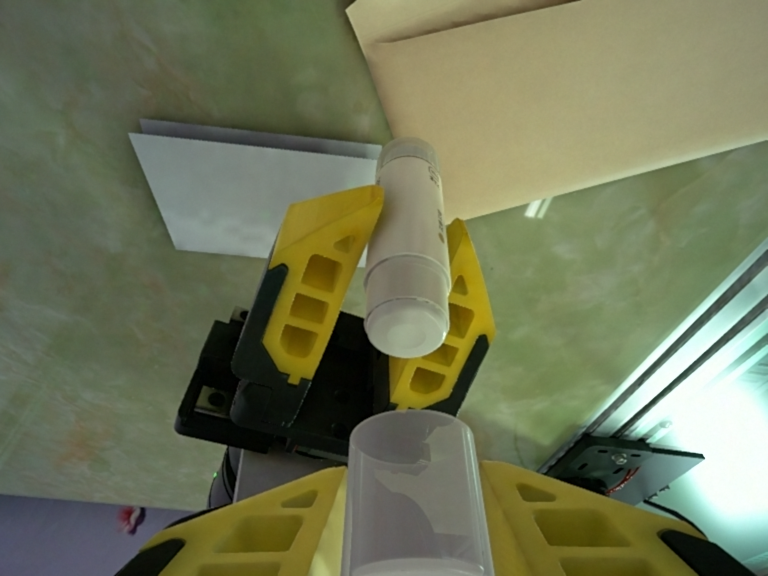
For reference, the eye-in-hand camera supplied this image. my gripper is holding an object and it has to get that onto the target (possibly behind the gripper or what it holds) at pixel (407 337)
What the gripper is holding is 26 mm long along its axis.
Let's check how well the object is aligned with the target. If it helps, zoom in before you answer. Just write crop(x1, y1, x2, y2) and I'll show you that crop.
crop(120, 116, 580, 576)
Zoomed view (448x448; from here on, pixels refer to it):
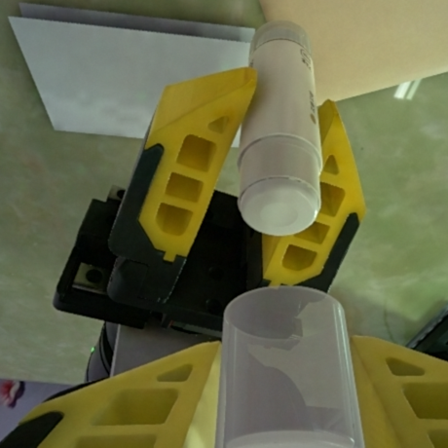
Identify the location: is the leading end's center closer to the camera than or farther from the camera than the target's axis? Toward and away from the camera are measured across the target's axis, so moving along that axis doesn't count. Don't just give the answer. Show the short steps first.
Leading end at [283, 315], target at [279, 215]
Gap along the axis ≈ 29.1 mm
Pushed straight on, it lands at [281, 210]
Its miss has a component of 4.3 px closer to the camera
Scale that way ≈ 2.46 px/mm
Offset = 4.3 / 2.46 = 1.7 mm
Answer: closer
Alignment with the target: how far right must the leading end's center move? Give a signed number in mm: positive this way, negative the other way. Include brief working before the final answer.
Leading end at [283, 315], target at [279, 215]
Gap along the axis ≈ 29.1 mm
Pushed straight on, it lands at [281, 210]
Its miss has a component of 1.8 px right
Scale that way ≈ 3.8 px/mm
Offset = 1.8 / 3.8 = 0.5 mm
Answer: -0.5
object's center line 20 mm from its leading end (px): [287, 420]
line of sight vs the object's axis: 64°
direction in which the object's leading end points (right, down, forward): [0.01, -0.71, 0.71]
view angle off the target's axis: 50°
